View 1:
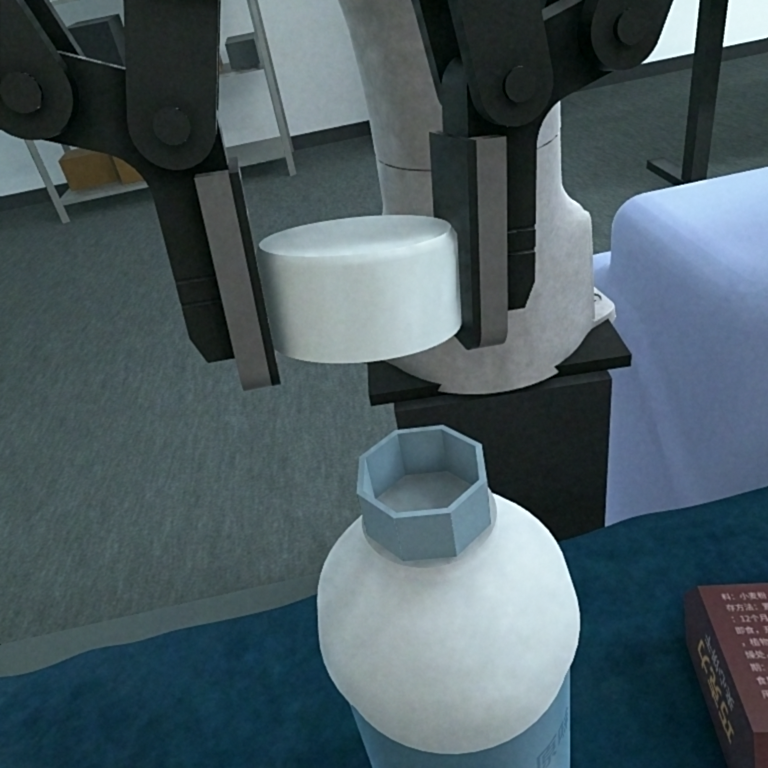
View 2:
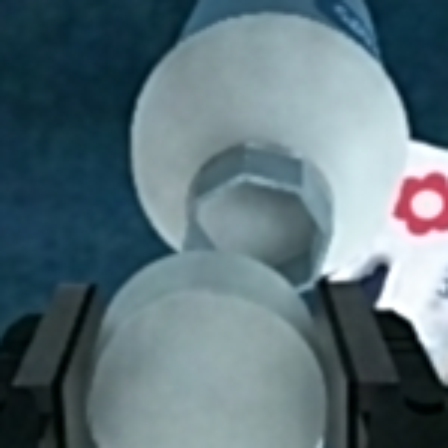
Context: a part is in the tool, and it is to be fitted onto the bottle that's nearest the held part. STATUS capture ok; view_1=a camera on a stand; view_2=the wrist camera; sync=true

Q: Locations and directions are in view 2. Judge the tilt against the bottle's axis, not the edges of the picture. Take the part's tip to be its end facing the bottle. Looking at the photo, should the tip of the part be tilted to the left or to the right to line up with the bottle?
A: To the right.

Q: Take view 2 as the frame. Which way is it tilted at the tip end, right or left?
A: left

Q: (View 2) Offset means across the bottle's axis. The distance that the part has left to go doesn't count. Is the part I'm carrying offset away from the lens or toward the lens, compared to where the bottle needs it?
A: It's offset away from the lens.

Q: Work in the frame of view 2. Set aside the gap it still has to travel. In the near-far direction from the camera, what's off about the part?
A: It's too far from the camera.

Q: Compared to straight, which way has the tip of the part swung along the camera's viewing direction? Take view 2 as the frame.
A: Away from the camera

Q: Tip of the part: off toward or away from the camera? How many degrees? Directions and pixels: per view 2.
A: Away, 11.4°

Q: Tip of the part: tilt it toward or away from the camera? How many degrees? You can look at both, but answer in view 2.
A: Toward, 11.4°

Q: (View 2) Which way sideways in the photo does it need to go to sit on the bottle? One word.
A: right

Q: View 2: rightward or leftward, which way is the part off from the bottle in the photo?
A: leftward
